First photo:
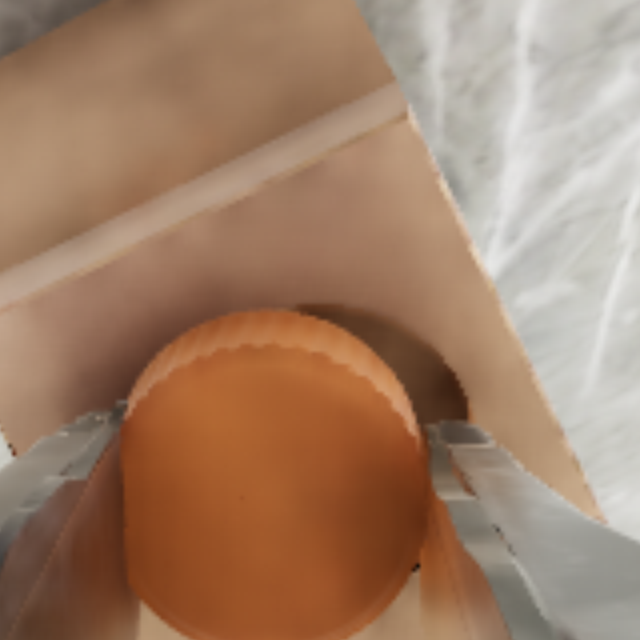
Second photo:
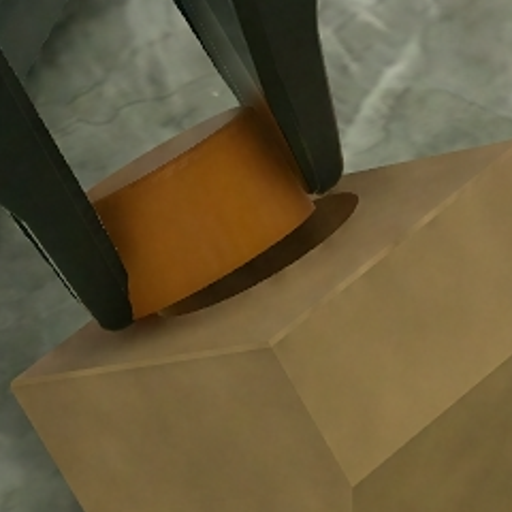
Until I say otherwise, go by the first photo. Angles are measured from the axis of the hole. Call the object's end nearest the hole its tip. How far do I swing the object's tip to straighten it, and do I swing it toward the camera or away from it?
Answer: 5°, toward the camera
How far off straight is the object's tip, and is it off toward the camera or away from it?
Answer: 5°, away from the camera
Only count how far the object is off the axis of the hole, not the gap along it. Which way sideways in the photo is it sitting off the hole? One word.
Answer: left
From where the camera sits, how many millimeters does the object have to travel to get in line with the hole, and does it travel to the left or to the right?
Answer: 4.8 mm, to the right
